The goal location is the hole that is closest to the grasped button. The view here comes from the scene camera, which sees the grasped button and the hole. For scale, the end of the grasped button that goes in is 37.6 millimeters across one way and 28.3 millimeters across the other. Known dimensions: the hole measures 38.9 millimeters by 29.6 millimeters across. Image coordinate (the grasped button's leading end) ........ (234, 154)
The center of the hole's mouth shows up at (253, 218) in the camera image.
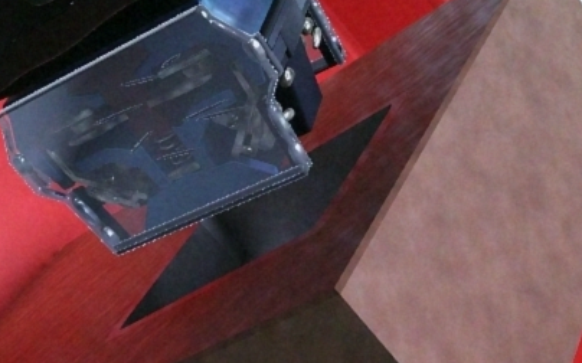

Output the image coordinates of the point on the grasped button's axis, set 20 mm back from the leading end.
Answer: (143, 31)
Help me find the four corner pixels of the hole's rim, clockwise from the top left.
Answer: (208, 210), (395, 100), (313, 228), (116, 332)
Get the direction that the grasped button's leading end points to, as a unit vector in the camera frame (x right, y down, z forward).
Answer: [0.53, 0.70, 0.47]
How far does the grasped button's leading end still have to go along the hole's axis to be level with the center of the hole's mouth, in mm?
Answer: 8.6 mm
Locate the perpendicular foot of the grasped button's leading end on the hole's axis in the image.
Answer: (212, 170)
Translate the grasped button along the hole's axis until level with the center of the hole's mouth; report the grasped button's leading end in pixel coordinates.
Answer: (276, 203)
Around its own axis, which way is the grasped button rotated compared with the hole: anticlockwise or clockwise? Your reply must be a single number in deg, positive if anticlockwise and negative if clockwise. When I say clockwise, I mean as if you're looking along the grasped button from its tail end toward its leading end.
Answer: 9
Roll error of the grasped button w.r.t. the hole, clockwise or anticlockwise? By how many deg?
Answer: Anticlockwise, 9°
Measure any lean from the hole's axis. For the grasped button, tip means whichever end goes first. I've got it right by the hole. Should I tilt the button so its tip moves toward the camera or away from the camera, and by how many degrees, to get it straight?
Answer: Tip toward the camera, 11°
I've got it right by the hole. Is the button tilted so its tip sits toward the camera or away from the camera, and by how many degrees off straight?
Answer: Tip away from the camera, 11°
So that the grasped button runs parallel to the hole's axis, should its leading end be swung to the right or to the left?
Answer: Right
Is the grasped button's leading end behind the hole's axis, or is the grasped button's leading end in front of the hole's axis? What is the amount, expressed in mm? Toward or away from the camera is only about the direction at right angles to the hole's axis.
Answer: In front, 2.0 mm
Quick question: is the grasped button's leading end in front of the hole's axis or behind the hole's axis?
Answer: In front
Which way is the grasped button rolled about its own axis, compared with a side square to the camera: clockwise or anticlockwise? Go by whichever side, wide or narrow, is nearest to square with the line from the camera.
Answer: Clockwise
